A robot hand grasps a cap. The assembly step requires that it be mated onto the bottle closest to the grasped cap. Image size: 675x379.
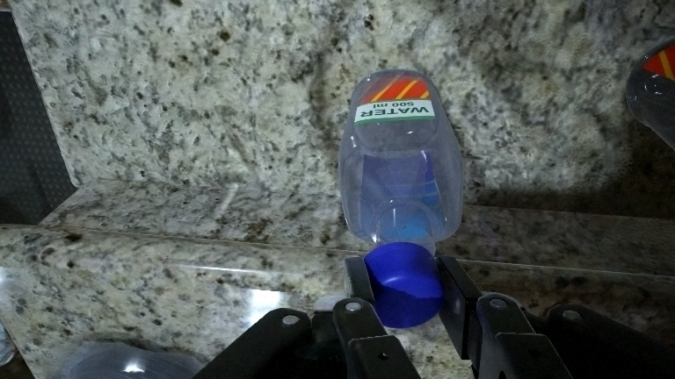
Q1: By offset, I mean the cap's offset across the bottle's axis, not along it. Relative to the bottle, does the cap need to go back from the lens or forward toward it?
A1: Back from the lens, 1.9 mm.
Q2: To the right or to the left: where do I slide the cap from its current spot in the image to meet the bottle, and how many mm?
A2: To the right, 3.8 mm
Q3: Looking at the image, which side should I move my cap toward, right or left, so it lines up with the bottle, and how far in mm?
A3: Right, 3.8 mm
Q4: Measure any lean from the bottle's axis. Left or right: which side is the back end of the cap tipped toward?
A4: Right
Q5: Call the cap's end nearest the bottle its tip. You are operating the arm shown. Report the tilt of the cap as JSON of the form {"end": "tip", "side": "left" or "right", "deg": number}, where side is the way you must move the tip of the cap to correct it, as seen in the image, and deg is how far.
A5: {"end": "tip", "side": "right", "deg": 7}
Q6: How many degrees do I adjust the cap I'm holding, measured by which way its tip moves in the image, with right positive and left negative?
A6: 7°
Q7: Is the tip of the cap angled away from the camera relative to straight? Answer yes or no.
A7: no
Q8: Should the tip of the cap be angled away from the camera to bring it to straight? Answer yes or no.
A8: yes
